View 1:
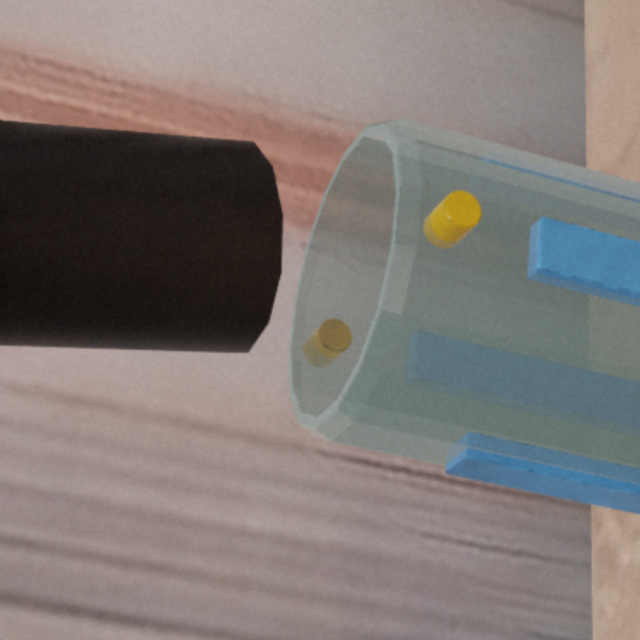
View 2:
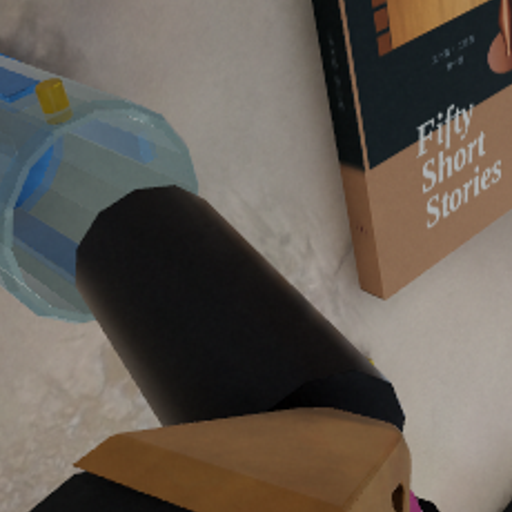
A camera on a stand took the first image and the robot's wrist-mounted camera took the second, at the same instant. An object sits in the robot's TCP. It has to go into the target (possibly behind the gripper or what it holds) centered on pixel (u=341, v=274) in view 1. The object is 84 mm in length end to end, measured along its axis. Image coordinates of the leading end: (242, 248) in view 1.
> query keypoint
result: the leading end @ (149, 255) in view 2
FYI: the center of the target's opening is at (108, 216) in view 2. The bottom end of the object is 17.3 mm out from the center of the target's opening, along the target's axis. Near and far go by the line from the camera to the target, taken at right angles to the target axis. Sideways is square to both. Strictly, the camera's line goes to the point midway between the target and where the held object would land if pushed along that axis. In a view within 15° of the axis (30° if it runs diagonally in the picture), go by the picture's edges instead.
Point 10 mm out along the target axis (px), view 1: (281, 260)
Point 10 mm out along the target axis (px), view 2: (131, 229)
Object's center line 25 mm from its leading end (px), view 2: (198, 317)
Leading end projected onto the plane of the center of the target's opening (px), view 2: (108, 232)
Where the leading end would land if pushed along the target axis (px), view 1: (348, 274)

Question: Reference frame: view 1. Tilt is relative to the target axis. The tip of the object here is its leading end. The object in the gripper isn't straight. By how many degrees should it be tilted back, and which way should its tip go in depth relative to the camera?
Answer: 9°, tip toward the camera

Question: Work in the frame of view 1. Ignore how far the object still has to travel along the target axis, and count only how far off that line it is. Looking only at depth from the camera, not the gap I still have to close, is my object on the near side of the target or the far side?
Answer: It's on the near side.

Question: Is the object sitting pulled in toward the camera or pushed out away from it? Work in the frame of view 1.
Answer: Pulled in toward the camera, 3.6 mm.
